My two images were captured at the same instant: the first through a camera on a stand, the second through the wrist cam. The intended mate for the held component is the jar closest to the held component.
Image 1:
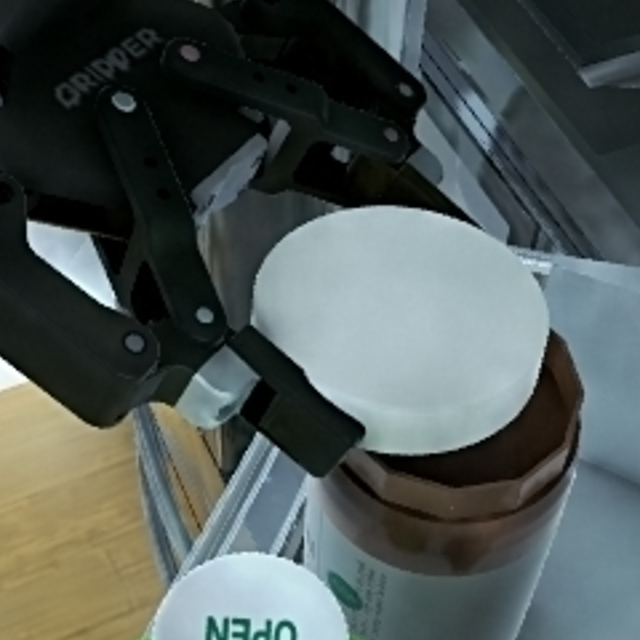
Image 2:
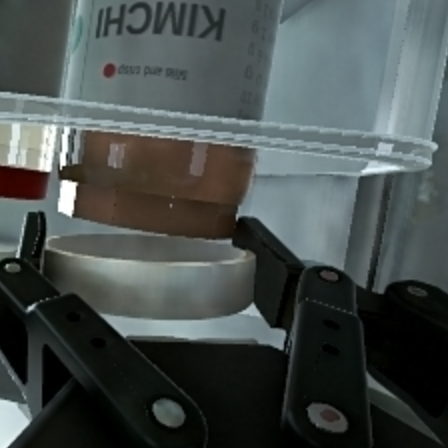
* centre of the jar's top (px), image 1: (456, 382)
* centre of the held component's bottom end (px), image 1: (396, 344)
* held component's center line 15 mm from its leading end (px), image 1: (403, 301)
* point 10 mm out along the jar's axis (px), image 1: (460, 358)
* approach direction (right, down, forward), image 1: [-0.10, 0.58, 0.81]
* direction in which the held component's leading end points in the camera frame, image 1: [-0.13, 0.67, 0.73]
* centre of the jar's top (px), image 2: (142, 222)
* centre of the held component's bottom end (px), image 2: (141, 245)
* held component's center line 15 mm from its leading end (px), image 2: (139, 286)
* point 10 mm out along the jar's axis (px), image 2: (138, 247)
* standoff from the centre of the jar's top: 6.7 mm
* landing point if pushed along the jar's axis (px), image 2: (144, 226)
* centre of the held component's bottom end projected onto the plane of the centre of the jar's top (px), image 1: (394, 359)
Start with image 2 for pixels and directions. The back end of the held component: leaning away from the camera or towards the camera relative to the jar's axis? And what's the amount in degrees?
towards, 0.3°
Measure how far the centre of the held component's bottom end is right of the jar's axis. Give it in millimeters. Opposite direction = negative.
1.0
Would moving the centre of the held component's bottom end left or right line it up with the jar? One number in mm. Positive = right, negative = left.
-1.0
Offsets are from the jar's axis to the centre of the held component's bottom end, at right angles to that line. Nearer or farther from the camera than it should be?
nearer
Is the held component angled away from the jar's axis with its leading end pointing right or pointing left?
left
